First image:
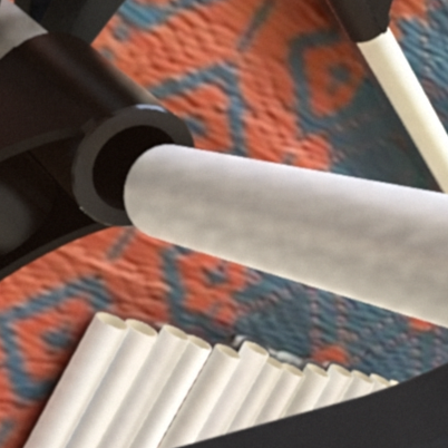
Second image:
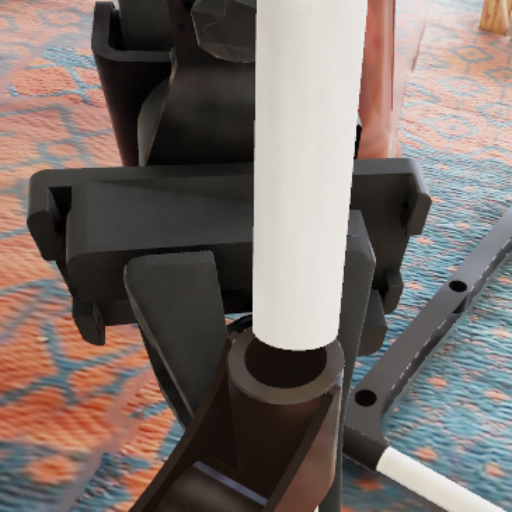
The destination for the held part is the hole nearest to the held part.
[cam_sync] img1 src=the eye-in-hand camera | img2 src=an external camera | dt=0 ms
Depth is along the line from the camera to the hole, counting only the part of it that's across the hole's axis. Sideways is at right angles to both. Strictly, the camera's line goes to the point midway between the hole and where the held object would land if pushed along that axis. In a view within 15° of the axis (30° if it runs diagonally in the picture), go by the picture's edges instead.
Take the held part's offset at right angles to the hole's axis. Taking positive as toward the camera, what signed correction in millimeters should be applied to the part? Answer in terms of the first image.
+1.5 mm

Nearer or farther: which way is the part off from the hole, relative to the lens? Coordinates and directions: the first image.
Farther

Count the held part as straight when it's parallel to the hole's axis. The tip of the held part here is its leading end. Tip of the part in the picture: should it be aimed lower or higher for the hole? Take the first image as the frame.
higher

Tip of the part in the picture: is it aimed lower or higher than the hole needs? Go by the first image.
lower

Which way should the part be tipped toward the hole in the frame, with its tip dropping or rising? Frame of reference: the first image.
rising
